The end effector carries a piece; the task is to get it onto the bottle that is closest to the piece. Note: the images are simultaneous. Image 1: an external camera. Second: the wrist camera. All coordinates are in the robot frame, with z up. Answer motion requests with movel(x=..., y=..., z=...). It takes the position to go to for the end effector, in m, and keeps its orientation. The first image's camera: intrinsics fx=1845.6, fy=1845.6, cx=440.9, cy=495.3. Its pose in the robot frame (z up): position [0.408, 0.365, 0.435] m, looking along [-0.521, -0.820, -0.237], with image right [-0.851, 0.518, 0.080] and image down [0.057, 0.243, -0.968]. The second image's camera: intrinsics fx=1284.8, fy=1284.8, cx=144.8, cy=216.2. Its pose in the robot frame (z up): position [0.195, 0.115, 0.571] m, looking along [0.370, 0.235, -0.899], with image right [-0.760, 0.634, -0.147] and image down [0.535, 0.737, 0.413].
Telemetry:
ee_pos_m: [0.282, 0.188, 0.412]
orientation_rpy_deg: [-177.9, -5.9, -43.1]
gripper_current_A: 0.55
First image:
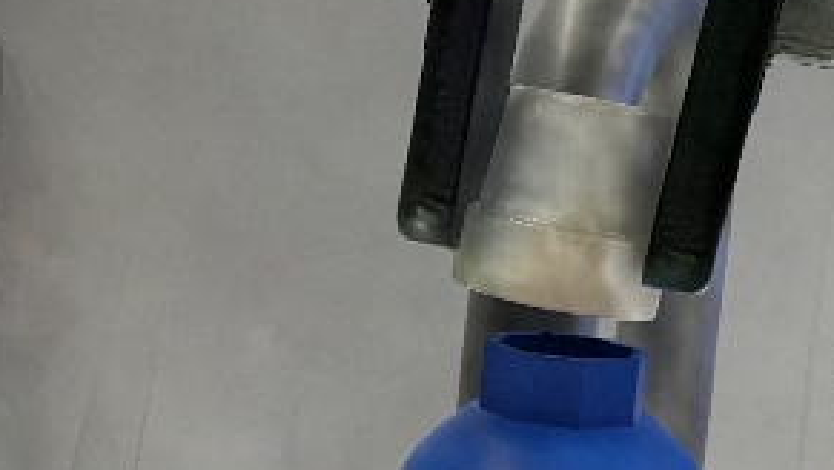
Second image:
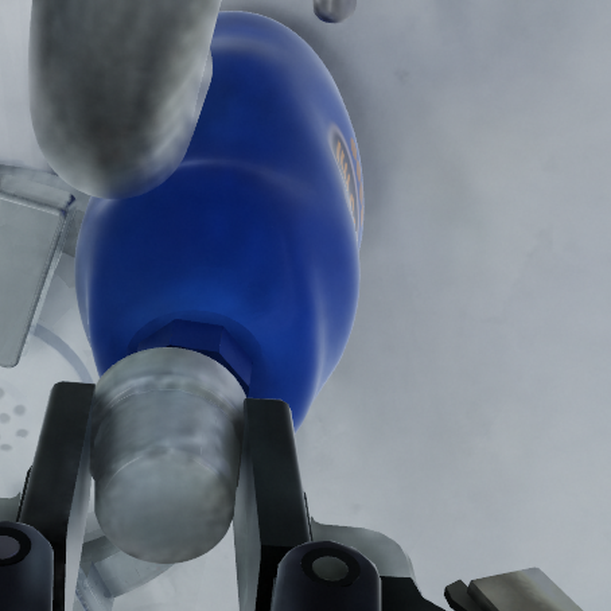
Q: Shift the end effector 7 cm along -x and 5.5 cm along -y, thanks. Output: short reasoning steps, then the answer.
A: Now at [0.282, 0.188, 0.412]
Move by [-0.070, -0.055, 0.000]
x: 0.282 - 0.070 = 0.212
y: 0.188 - 0.055 = 0.133
z: 0.412 + 0.000 = 0.412
Final answer: movel(x=0.212, y=0.133, z=0.412)

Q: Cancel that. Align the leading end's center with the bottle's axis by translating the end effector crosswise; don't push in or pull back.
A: movel(x=0.280, y=0.189, z=0.412)

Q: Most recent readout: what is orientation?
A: [-177.9, -5.9, -43.1]
